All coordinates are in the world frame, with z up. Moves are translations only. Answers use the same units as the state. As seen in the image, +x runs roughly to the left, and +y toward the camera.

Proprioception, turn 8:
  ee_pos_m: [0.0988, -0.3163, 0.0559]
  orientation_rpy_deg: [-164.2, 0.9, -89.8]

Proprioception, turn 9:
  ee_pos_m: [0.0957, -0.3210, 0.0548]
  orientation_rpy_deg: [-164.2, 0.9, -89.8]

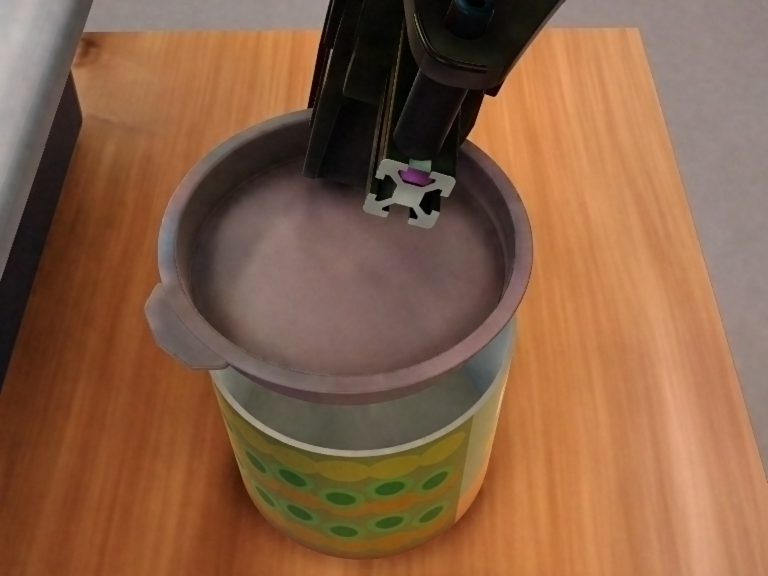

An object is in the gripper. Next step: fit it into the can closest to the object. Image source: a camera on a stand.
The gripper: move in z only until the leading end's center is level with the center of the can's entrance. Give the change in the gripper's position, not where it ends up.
[0.0000, 0.0000, -0.0139]
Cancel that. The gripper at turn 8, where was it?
[0.0988, -0.3163, 0.0559]
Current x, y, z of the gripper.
[0.0957, -0.3210, 0.0548]
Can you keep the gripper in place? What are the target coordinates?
[0.0957, -0.3210, 0.0548]
